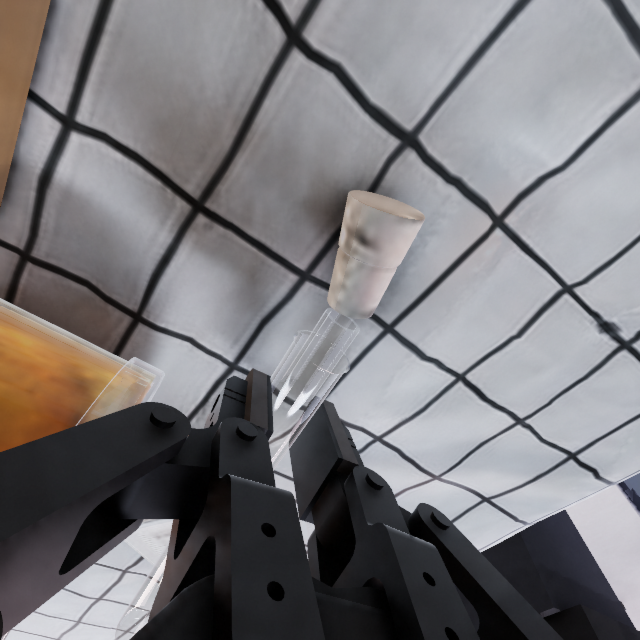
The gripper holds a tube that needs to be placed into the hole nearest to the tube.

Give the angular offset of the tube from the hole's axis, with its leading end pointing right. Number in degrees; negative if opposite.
13

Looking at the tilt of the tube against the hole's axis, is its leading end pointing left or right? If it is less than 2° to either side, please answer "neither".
right

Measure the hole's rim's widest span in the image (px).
44 px

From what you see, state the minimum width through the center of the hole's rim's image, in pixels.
19 px

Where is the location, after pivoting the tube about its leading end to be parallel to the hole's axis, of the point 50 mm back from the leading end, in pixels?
x=303, y=429

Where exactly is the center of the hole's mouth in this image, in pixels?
x=349, y=306

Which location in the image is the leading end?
x=343, y=320

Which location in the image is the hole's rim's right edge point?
x=370, y=313

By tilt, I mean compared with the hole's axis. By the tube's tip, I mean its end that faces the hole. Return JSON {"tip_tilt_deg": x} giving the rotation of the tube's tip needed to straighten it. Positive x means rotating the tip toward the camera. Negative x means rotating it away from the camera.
{"tip_tilt_deg": 9}

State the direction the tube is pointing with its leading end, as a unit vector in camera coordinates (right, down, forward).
[0.50, -0.79, -0.36]

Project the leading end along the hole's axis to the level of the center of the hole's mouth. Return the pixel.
x=347, y=308

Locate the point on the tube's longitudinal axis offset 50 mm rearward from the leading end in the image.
x=269, y=429

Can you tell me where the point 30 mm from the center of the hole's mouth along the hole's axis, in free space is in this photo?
x=323, y=378

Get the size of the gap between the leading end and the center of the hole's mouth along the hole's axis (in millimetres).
4.3 mm

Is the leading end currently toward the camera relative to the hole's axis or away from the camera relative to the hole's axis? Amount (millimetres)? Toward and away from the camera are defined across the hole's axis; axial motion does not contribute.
toward, 2.0 mm

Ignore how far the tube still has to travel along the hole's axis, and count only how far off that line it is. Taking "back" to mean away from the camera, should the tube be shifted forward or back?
back
